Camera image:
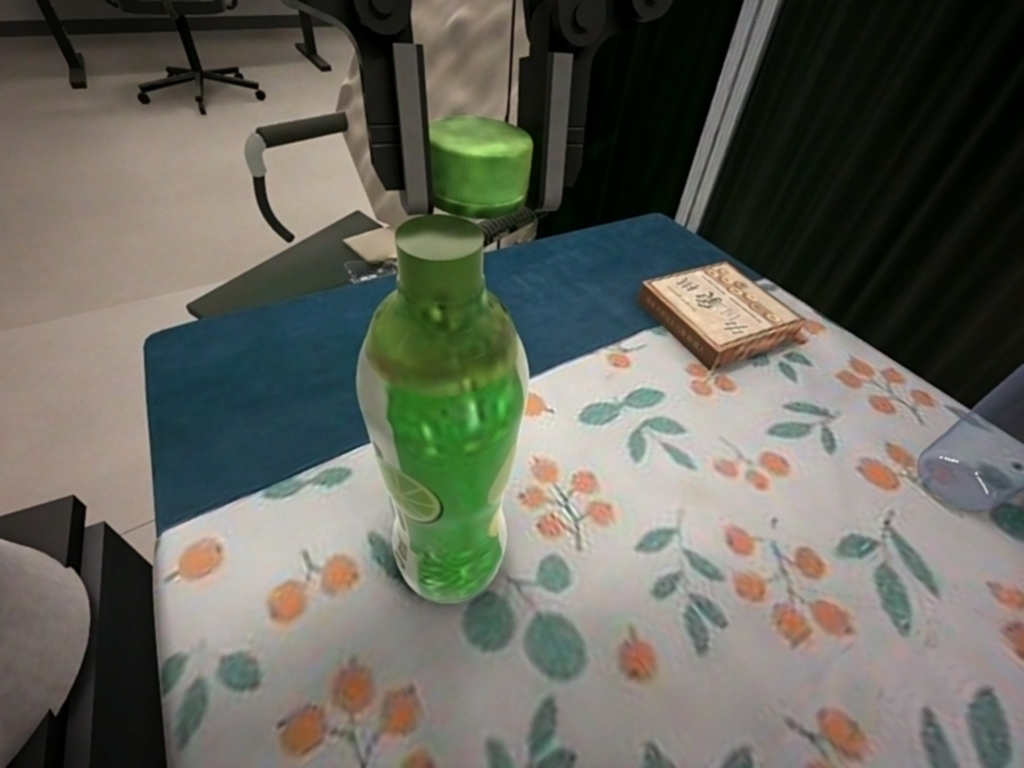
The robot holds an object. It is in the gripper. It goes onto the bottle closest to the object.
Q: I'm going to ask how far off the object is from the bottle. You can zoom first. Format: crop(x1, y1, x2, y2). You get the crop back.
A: crop(350, 70, 630, 350)
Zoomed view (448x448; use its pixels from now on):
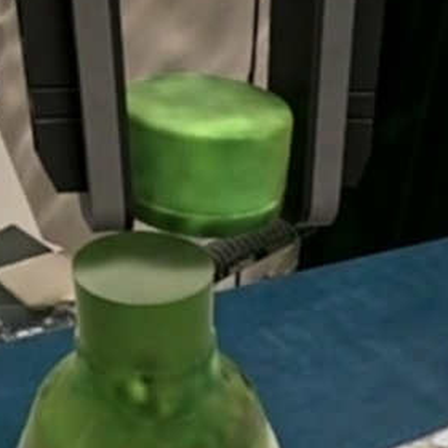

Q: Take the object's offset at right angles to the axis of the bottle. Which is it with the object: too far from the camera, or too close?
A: Too far from the camera, 10.3 mm.

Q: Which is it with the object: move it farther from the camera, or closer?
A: Move it closer to the camera, 10.3 mm.

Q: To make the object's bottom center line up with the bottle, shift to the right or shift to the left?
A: Left

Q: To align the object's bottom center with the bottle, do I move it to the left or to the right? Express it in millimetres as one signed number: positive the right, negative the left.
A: -10.2

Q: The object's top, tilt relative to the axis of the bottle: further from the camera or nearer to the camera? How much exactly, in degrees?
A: 0.7° further
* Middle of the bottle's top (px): (143,264)
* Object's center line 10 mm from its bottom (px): (203,142)
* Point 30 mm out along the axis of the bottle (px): (137,83)
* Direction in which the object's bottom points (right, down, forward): [-0.11, 0.70, 0.71]
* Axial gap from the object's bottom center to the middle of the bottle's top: 7.5 mm
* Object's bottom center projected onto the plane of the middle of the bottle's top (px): (199,238)
